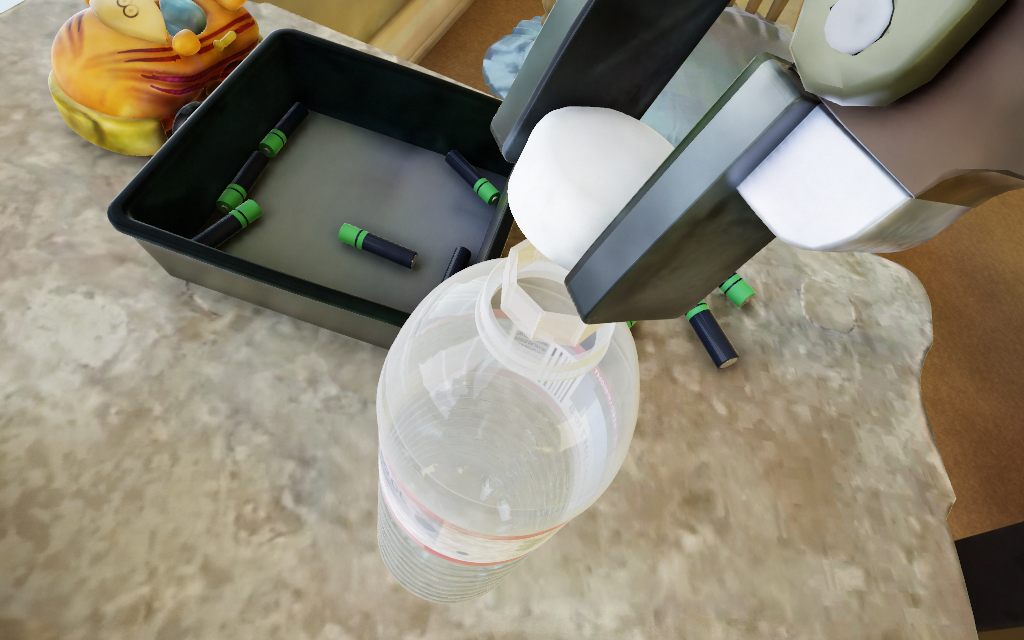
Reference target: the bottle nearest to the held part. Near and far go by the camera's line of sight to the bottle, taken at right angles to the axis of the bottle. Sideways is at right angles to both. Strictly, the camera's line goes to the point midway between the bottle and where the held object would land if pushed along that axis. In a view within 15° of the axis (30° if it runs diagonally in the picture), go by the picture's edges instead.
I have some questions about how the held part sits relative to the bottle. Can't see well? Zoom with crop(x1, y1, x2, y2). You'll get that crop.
crop(490, 110, 830, 450)
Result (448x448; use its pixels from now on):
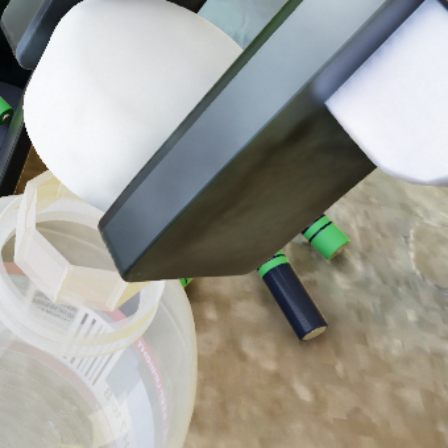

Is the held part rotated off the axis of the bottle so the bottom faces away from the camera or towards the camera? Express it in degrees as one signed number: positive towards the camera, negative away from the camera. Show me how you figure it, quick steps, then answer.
If it were straight, the held part would be seen about 47° from end-on
It's seen about 52° from end-on
Its tail end leans 52 - 47 = 5° away from the camera, so its bottom points towards the camera
Final answer: 5

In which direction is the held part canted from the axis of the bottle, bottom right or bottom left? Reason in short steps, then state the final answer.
Bottom at [130, 137]
10 mm back along its center line: [170, 73]
If it were straight, that would be at [159, 73]
The difference has a component of 10.4 px right
At about 9.36 px/mm, that's 10.4 / 9.36 = 1.1 mm
Its tail end leans asin(1.1 / 10) = 6° that way, so its bottom points left
Final answer: left

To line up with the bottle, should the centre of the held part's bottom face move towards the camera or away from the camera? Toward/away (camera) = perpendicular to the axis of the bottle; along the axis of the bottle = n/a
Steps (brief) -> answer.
Bottom at [130, 137], bottle at [97, 217]
Gap along the axis ≈ 17.6 mm
Pushed straight on, it lands at [91, 225]
Its miss has a component of 10.0 px towards the camera
Scale that way ≈ 5.6 px/mm
Offset = 10.0 / 5.6 = 1.8 mm
Final answer: away
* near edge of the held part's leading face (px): [98, 211]
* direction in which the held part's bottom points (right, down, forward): [-0.32, 0.54, 0.78]
